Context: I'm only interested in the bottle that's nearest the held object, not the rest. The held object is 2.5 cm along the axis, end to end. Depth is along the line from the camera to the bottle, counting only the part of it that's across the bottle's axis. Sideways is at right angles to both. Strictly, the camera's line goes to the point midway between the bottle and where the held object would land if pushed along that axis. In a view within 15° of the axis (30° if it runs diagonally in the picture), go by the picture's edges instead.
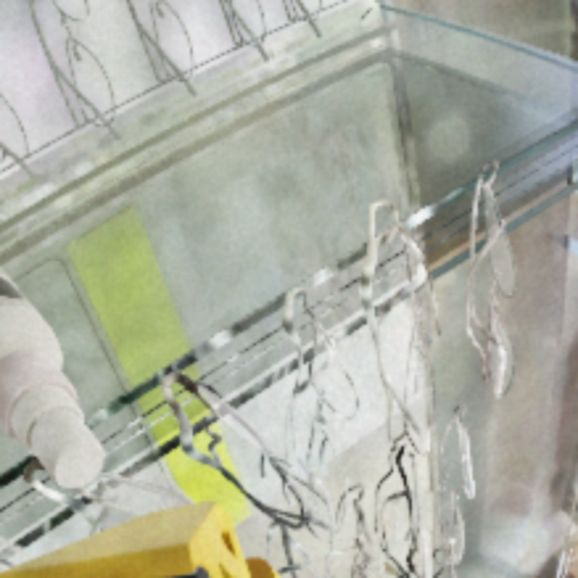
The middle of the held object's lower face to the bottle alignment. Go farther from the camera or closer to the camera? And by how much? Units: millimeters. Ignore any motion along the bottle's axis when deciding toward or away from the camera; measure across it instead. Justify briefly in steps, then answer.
Leading end at (136, 505), bottle at (79, 466)
Gap along the axis ≈ 18.1 mm
Pushed straight on, it lands at (97, 452)
Its miss has a component of 0.3 px closer to the camera
Scale that way ≈ 3.33 px/mm
Offset = 0.3 / 3.33 = 0.1 mm
So: farther, 0.1 mm
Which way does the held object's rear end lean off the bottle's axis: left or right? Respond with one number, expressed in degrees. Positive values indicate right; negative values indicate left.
5
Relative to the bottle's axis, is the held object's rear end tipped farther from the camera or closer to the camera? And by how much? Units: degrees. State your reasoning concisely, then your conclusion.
Leading end at (136, 505)
10 mm back along its center line: (162, 531)
If it were straight, that would be at (161, 537)
The difference has a component of 4.0 px closer to the camera
At about 3.23 px/mm, that's 4.0 / 3.23 = 1.2 mm
Its rear end leans asin(1.2 / 10) = 7° that way, so its leading end points farther from the camera
So: closer, 7°
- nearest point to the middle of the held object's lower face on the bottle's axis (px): (117, 519)
